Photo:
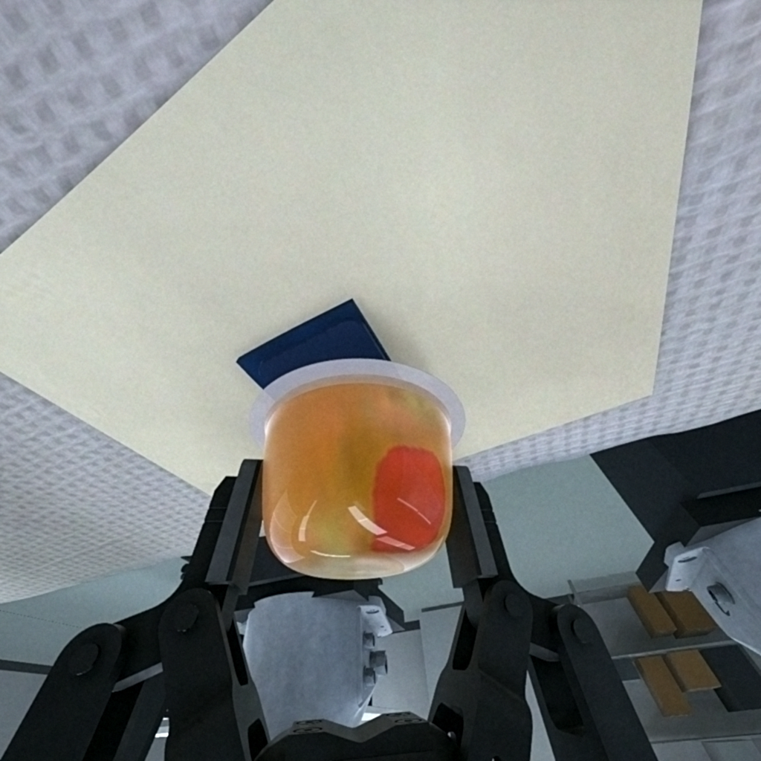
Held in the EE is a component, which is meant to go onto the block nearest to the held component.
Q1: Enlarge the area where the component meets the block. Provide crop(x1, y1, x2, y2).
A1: crop(160, 210, 610, 660)
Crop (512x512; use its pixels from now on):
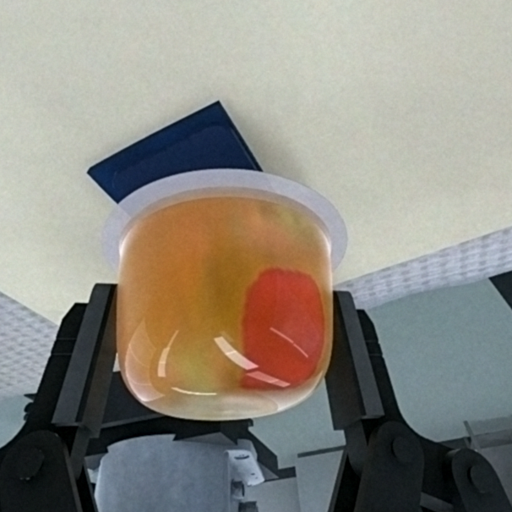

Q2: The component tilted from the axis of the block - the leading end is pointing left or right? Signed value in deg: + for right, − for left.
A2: 0

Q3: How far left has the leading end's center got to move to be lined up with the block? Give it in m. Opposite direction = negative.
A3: 0.0106

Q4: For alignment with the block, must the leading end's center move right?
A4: No

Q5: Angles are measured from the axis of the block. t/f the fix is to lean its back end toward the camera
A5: true

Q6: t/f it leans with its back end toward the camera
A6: false

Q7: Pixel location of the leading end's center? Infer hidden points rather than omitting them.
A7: (225,258)

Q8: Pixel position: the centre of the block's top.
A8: (201,202)

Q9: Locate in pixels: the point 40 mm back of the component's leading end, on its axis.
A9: (223,377)

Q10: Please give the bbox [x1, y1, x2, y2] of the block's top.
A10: [102, 118, 287, 262]

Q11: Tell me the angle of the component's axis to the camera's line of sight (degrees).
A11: 58°

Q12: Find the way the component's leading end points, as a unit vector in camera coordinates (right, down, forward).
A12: [-0.04, -0.73, 0.68]

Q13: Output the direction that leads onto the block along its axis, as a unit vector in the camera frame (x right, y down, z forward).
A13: [-0.05, -0.62, 0.78]

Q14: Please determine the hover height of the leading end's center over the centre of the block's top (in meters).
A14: 0.0329 m

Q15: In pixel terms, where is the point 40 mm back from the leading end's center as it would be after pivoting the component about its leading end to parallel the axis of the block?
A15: (224,369)

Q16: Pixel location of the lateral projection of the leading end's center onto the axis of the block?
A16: (196,259)
